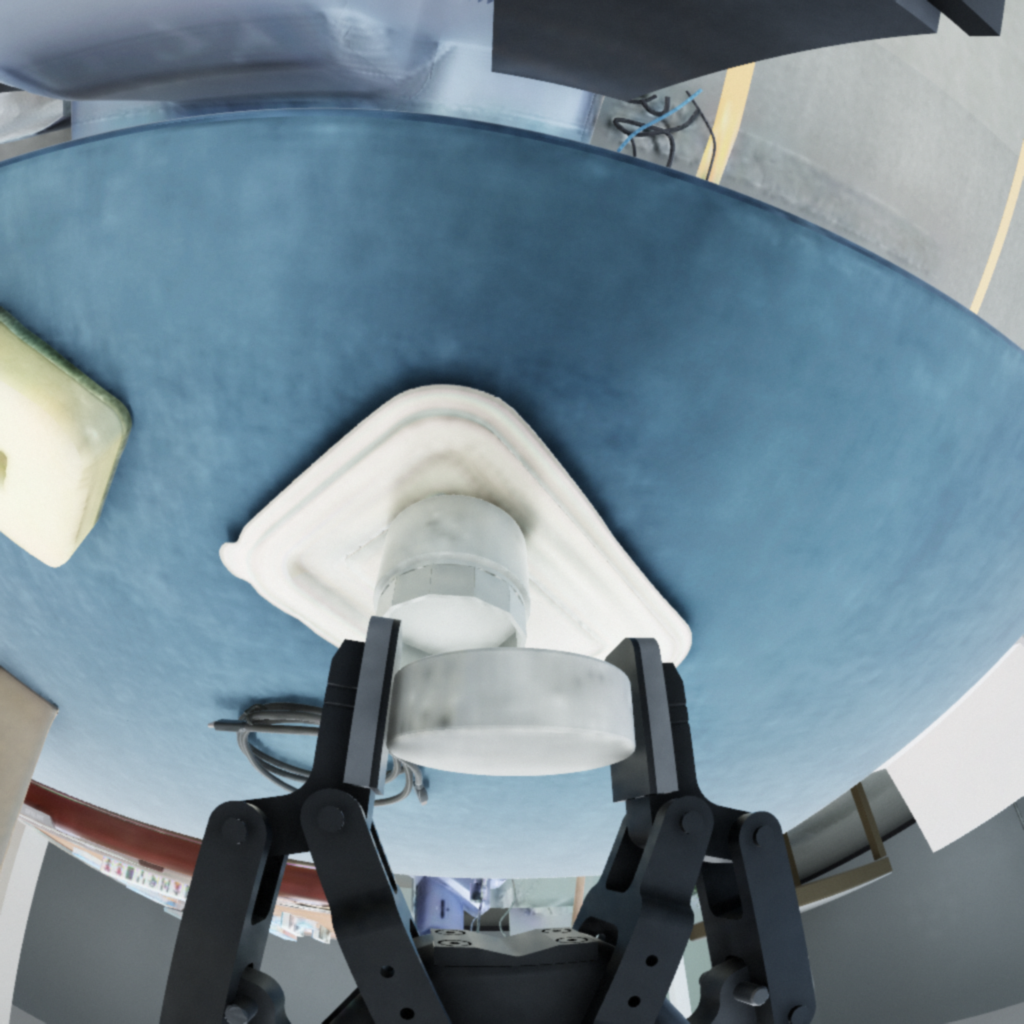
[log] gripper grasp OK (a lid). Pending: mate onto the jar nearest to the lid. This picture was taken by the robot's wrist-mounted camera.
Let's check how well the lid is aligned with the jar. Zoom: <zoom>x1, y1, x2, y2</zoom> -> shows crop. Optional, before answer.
<zoom>260, 320, 830, 890</zoom>
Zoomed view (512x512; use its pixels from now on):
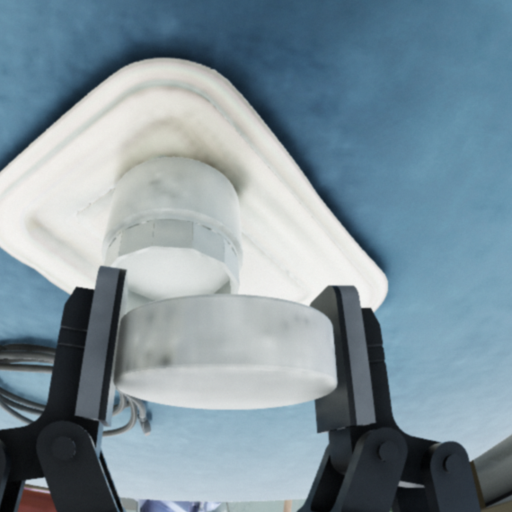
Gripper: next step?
Tilt the lid's back end 2 deg to the right and 14 deg nearer to the camera, pivoting on its leading end. Shift the lid 0.0162 m to the left and 0.0270 m further from the camera. Then push it straight on.
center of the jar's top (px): (170, 292)
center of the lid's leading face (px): (225, 333)
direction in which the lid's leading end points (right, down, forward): [0.01, -0.79, 0.61]
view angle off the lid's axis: 72 deg
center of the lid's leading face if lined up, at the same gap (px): (166, 379)
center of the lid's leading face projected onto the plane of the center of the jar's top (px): (221, 239)
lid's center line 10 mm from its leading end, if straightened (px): (227, 367)
